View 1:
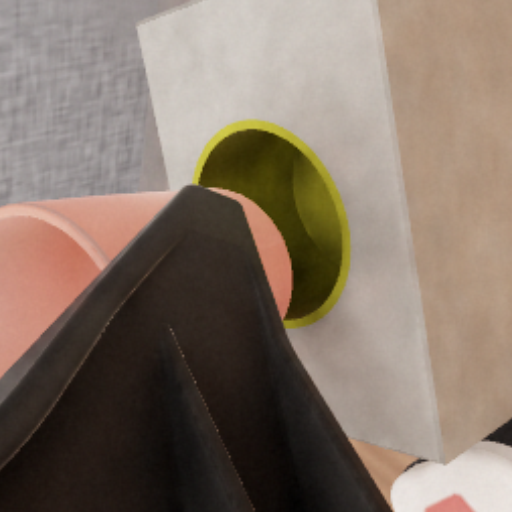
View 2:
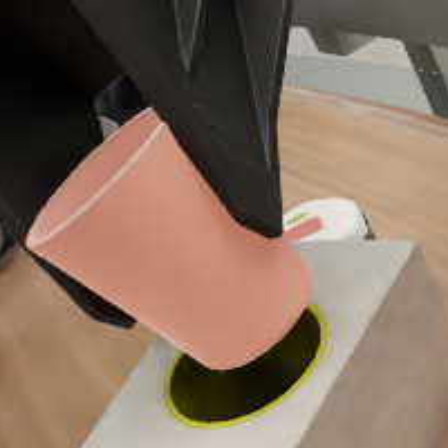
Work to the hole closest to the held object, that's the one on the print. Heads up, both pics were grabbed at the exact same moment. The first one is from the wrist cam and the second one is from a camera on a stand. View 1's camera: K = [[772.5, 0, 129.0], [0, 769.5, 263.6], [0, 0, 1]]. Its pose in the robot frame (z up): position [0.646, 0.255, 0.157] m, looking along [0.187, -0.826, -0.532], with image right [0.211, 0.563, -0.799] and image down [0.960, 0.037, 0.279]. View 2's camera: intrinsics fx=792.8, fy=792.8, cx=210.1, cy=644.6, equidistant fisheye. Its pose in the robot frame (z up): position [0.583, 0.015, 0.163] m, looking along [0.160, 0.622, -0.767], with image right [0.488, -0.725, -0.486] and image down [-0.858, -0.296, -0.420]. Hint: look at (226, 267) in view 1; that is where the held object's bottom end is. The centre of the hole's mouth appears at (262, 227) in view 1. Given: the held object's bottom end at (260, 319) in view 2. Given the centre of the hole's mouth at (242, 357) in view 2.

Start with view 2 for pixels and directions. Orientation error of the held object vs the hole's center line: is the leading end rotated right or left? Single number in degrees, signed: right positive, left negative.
10
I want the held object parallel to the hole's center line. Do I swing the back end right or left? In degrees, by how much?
Right, 10°
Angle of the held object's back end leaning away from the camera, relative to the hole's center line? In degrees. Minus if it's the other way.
9
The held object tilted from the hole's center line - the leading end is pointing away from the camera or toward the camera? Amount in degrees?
Toward, 9°
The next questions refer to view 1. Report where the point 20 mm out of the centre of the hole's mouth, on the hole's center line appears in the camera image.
(187, 254)
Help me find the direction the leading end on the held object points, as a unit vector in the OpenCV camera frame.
[0.66, -0.23, 0.72]
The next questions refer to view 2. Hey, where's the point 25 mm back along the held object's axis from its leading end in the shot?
(186, 248)
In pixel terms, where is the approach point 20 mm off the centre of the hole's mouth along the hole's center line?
(200, 299)
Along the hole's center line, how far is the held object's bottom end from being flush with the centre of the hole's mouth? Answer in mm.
6.7 mm
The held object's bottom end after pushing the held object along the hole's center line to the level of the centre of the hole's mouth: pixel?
(273, 338)
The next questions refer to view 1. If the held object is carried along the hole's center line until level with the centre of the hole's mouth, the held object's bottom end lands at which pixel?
(249, 258)
